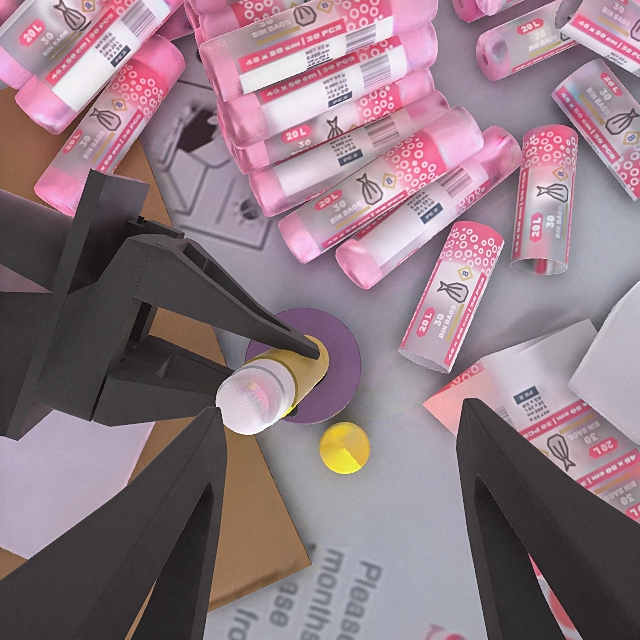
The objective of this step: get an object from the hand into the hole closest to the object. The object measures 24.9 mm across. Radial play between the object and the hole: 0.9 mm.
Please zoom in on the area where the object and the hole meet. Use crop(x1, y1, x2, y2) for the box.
crop(220, 270, 370, 420)
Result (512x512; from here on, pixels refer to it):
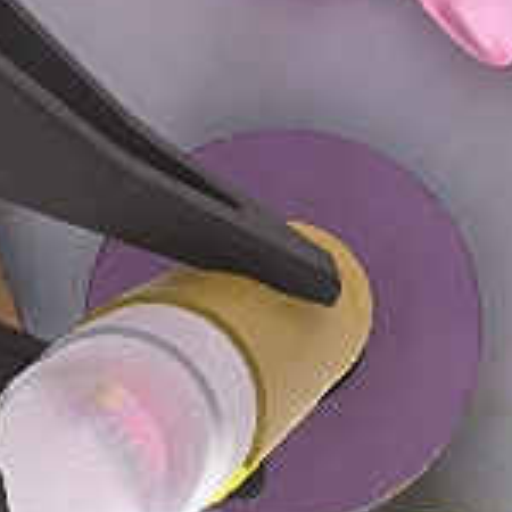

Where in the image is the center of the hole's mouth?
(282, 322)

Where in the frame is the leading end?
(288, 305)

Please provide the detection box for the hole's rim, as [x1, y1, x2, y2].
[196, 237, 368, 409]

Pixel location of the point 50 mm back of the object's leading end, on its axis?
(199, 373)

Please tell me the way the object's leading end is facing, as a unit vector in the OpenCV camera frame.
[0.19, -0.09, 0.98]

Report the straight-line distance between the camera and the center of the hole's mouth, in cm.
29.3 cm

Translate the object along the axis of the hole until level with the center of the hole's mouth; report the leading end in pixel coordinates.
(295, 319)

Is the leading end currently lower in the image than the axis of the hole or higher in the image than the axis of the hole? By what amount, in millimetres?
higher, 1 mm

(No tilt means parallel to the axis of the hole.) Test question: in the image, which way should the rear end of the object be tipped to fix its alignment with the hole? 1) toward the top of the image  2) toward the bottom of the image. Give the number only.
1

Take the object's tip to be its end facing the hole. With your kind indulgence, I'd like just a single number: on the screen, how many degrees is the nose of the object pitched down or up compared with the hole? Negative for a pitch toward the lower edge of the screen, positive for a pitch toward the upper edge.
+16°

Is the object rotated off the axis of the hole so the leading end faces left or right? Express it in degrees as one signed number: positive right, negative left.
9

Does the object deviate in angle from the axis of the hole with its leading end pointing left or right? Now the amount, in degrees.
right, 9 deg
